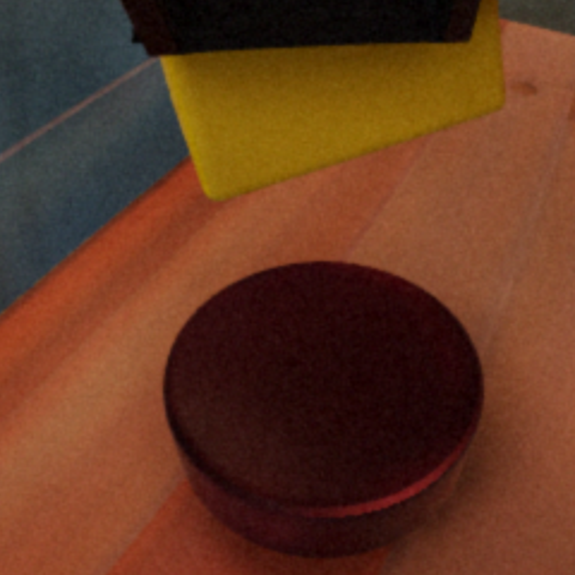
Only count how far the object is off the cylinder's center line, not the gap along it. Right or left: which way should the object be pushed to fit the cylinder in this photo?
It should be pushed to the right.

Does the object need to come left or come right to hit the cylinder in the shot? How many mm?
Right, 1.0 mm

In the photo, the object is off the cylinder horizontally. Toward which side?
The left side

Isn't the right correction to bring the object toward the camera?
Yes

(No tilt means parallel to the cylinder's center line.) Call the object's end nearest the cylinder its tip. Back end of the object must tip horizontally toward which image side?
Right

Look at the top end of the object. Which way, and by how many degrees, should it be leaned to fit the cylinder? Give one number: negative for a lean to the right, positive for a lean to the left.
-10.9°

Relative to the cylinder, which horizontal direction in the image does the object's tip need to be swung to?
Left

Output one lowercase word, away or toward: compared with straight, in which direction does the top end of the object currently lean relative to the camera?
away
